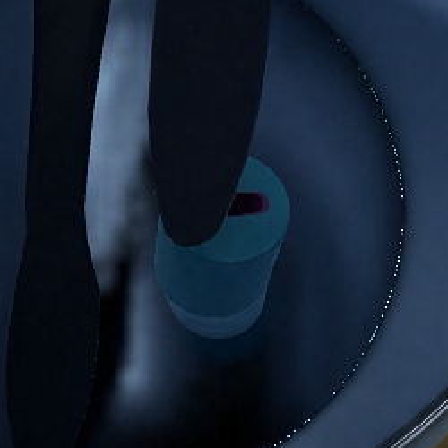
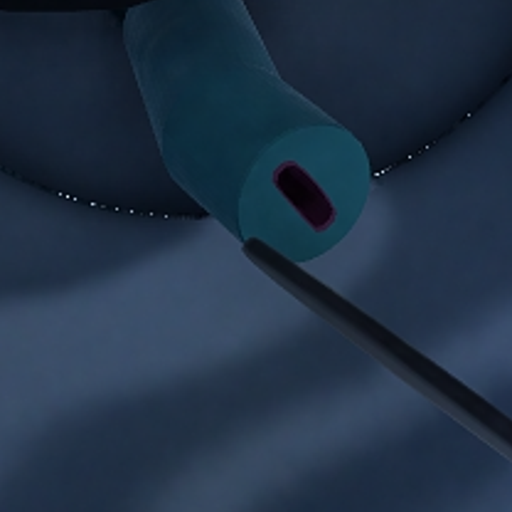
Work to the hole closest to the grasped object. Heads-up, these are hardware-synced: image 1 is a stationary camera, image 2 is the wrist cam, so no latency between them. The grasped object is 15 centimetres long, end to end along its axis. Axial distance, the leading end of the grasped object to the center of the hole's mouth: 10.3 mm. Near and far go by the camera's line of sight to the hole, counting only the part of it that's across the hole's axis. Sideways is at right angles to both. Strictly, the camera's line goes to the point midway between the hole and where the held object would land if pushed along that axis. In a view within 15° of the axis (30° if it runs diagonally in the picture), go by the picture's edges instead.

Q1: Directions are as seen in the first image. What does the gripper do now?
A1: Tilt the grasped object's rear end 3° right and 3° closer to the camera, pivoting on its leading end. Shift the grasped object 0.0041 m right and 0.0125 m farther from the camera. Then slide it straight in.
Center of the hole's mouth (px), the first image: (226,204)
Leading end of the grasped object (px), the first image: (191,238)
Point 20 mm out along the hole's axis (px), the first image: (242,137)
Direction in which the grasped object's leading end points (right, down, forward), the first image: [-0.19, 0.48, 0.86]
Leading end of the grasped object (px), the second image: (255,251)
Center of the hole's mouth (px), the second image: (305,195)
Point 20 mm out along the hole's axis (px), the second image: (385,262)
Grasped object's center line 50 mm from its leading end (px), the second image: (498,429)
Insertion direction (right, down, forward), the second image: [-0.56, -0.37, 0.74]
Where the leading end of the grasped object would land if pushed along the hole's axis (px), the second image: (217,215)
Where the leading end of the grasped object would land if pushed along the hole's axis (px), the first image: (186,268)
